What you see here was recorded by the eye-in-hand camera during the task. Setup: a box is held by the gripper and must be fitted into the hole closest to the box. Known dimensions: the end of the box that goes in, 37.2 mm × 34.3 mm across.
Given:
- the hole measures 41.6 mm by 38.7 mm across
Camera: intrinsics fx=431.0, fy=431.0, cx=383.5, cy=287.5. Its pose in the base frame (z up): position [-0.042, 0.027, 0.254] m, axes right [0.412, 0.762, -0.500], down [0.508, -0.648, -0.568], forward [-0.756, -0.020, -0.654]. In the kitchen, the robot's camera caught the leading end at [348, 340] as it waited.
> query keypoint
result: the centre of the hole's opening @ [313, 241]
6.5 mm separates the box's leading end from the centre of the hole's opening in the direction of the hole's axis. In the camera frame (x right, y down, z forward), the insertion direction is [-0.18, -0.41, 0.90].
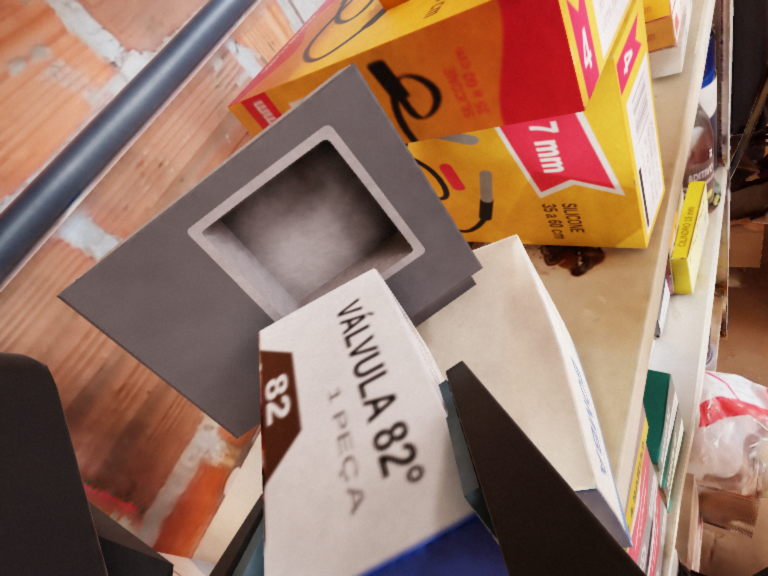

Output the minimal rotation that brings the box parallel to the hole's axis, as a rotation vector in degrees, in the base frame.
[-1, -5, 0]
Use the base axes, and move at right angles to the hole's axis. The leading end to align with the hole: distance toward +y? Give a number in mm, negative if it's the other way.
10
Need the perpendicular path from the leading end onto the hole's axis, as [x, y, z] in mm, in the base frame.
[-6.1, 10.3, 26.3]
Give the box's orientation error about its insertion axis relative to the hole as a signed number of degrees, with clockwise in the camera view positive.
7°
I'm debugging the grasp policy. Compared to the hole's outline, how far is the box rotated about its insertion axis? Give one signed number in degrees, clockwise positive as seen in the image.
7°
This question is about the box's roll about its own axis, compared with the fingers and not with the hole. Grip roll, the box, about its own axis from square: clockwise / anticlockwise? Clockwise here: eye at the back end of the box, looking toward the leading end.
clockwise
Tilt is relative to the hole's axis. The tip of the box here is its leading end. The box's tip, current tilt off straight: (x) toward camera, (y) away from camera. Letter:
x
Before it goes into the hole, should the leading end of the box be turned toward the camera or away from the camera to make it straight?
away
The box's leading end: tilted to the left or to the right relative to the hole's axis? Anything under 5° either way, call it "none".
none
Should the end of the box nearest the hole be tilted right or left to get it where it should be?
right
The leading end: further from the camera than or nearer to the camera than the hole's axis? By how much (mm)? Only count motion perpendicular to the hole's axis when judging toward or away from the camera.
28 mm further
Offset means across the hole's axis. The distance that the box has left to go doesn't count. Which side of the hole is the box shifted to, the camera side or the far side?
The far side, 28 mm.
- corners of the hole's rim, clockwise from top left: [200, 232], [330, 132], [413, 250], [298, 333]
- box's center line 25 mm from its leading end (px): [365, 401]
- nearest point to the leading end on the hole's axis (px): [314, 249]
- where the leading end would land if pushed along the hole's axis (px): [346, 329]
